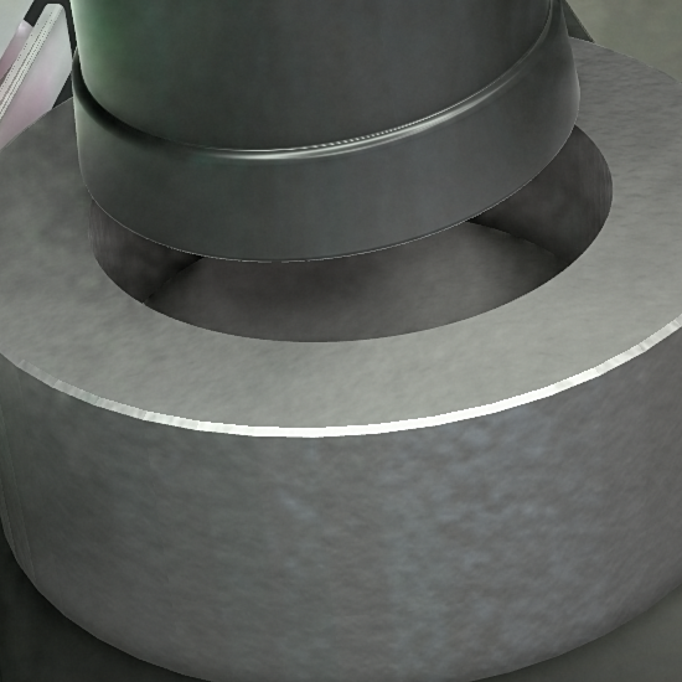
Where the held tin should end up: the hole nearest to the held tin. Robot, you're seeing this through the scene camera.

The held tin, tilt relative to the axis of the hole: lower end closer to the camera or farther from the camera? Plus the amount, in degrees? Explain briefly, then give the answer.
If it were straight, the held tin would be seen about 62° from end-on
It's seen about 60° from end-on
Its tail end leans 62 - 60 = 2° closer to the camera, so its lower end points farther from the camera
Answer: 2° farther
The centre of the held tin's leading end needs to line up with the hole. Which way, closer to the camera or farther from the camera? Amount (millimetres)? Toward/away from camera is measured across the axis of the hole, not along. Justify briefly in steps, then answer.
Lower end at x=328, y=119, hole at x=348, y=194
Gap along the axis ≈ 9.2 mm
Pushed straight in, it lands at x=333, y=173
Its miss has a component of 22.5 px farther from the camera
Scale that way ≈ 3.33 px/mm
Offset = 22.5 / 3.33 = 6.8 mm
Answer: 6.8 mm closer
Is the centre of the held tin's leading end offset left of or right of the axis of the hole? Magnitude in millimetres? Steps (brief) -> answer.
Lower end at x=328, y=119, hole at x=348, y=194
Gap along the axis ≈ 9.2 mm
Pushed straight in, it lands at x=333, y=173
Its miss has a component of 13.1 px left
Scale that way ≈ 6.66 px/mm
Offset = 13.1 / 6.66 = 2.0 mm
Answer: 2.0 mm left
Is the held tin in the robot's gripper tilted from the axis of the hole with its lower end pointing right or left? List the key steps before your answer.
Lower end at x=328, y=119
10 mm back along its center line: x=318, y=61
If it were straight, that would be at x=322, y=59
The difference has a component of 3.9 px left
At about 6.82 px/mm, that's 3.9 / 6.82 = 0.6 mm
Its tail end leans asin(0.6 / 10) = 3° that way, so its lower end points right
Answer: right
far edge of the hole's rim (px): x=336, y=73
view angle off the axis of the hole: 60°
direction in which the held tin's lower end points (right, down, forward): [0.15, 0.80, 0.59]
